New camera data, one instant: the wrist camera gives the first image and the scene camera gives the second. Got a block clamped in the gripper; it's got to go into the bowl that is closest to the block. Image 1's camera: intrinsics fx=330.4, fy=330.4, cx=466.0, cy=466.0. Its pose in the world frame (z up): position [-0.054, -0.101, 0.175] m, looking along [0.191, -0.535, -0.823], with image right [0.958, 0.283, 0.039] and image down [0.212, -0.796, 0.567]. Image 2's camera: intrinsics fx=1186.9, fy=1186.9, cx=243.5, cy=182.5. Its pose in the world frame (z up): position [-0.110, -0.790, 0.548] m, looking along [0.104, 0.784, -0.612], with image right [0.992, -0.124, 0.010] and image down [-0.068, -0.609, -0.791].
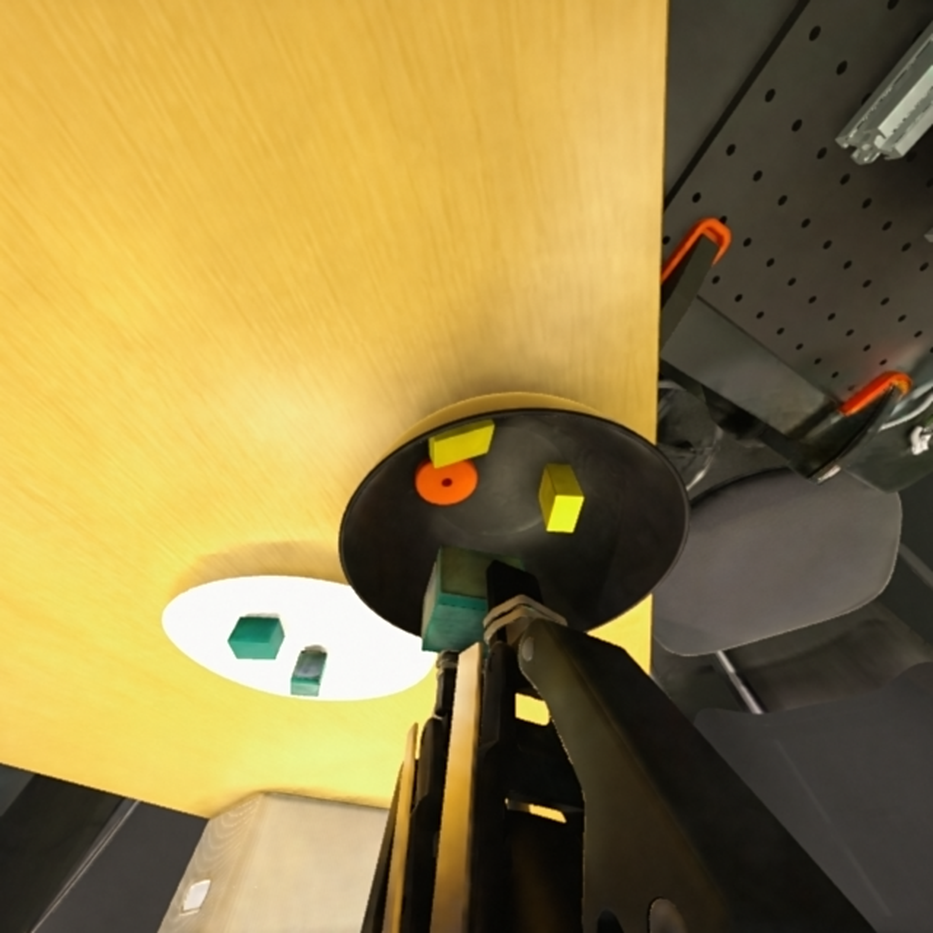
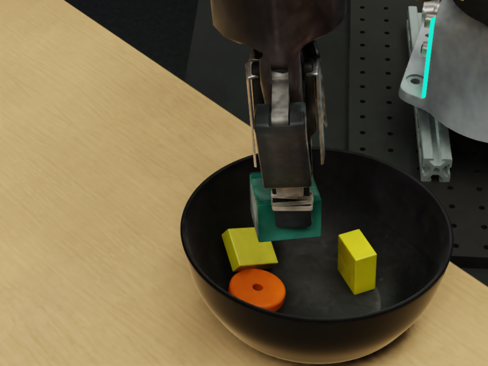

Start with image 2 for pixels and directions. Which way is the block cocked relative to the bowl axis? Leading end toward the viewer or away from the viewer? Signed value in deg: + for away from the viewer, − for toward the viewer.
-6

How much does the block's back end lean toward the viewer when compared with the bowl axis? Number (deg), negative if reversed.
-6

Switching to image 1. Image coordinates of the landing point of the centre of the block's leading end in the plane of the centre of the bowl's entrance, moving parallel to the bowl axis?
(470, 563)

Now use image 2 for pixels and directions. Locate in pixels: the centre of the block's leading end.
(284, 223)

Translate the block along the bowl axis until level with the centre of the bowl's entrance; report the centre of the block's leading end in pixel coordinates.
(284, 234)

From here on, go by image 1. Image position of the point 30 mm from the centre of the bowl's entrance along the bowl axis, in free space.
(524, 619)

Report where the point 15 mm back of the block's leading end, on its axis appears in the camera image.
(473, 605)

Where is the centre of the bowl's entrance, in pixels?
(513, 563)

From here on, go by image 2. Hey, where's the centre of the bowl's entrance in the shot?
(316, 226)

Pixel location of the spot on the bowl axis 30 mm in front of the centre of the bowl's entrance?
(318, 189)

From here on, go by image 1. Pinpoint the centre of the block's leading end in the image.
(471, 579)

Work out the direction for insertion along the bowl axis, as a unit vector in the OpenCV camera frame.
[-0.04, -0.57, 0.82]

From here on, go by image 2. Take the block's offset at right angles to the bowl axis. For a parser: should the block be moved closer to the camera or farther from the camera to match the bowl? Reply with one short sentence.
It should be moved farther from the camera.

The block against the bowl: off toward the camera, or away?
toward the camera

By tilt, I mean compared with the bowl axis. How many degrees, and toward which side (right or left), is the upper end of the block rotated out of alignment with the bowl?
2° to the left

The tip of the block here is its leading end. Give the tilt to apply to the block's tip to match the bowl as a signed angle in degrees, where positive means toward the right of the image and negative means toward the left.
-2°

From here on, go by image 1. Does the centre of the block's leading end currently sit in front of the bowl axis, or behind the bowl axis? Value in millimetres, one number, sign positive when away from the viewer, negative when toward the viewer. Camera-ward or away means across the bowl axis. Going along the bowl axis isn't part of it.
-4

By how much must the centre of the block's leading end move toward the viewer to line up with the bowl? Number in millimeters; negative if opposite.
-4
